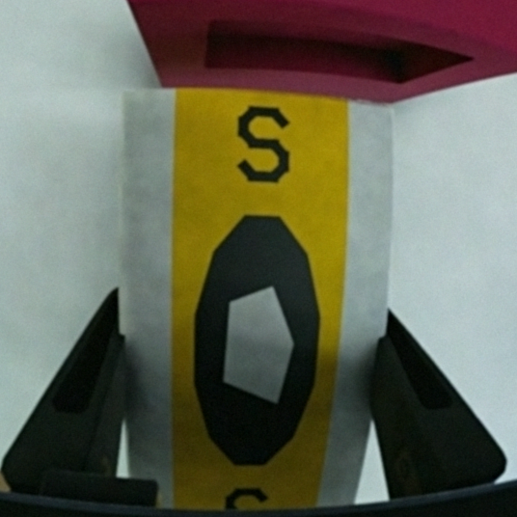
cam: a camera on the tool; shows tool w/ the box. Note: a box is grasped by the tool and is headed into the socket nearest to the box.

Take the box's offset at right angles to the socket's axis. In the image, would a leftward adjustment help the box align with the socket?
No
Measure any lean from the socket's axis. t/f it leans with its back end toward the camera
true
